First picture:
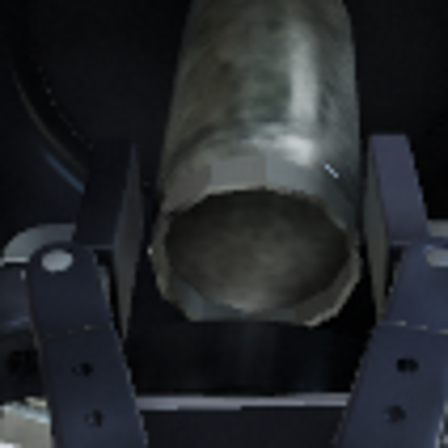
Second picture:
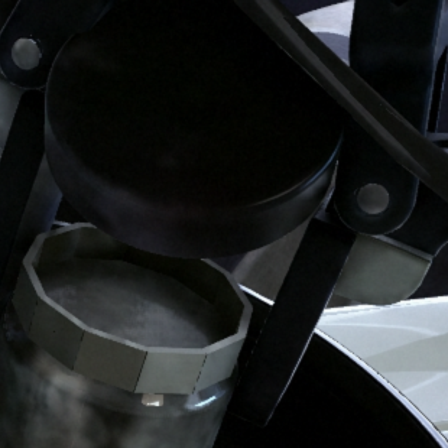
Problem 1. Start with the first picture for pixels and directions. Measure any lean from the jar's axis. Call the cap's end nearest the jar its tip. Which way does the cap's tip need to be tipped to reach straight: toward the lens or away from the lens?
Away from the lens, by 26°.

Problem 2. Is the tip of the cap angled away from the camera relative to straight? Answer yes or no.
no

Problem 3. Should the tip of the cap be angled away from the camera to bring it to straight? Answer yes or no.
yes

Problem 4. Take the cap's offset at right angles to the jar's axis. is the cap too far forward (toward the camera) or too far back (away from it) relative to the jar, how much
too far forward, 1.6 mm

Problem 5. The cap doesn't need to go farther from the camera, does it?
Yes, it does.
